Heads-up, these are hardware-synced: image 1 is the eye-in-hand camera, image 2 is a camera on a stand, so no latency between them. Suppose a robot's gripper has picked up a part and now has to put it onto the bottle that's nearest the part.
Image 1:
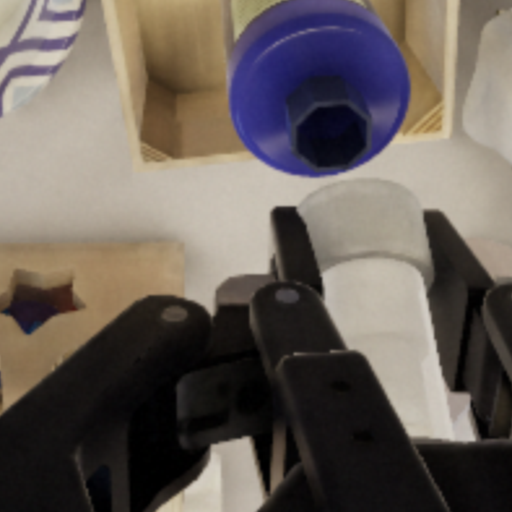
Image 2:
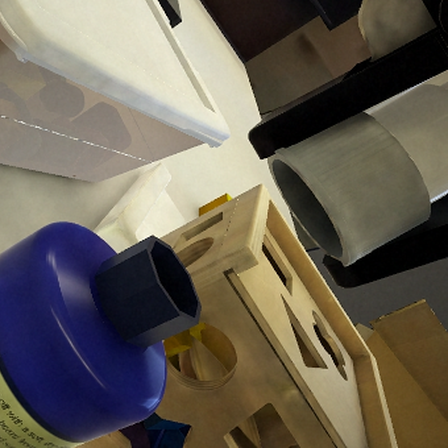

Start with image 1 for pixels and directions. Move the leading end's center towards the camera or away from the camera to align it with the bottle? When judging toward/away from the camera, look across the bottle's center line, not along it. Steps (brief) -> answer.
Image 1: leading end at (356, 216), bottle at (332, 136)
Image 2: leading end at (305, 208), bottle at (175, 278)
Let g be the gap along the axis, d the offset away from image 1's camera, and s the offset to the right in image 1
s ≈ -0.3 mm
In image 1 it looks 18.0 mm out along the axis: 0.52 g + 0.85 d = 18.0
In image 2 it looks 30.0 mm out along the axis: 0.95 g + 0.27 d - 0.18 s = 30.0
Solving: g = 30.9 mm, d = 2.3 mm
Answer: towards
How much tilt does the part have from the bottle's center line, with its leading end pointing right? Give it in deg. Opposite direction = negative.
8
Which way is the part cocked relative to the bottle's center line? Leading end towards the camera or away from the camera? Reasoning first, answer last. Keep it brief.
Leading end at (356, 216)
30 mm back along its center line: (376, 347)
If it were straight, that would be at (388, 313)
The difference has a component of 36.0 px away from the camera
At about 3.94 px/mm, that's 36.0 / 3.94 = 9.1 mm
Its back end leans asin(9.1 / 30) = 18° that way, so its leading end points towards the camera
Answer: towards
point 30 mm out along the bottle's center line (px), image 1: (354, 205)
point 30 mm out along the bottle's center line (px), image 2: (301, 215)
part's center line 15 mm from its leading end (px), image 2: (373, 169)
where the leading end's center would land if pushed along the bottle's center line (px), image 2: (175, 273)
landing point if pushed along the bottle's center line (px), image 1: (333, 143)
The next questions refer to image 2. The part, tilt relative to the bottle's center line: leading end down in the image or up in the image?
down
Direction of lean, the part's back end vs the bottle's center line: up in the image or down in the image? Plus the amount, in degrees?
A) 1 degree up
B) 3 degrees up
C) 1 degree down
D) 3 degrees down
B
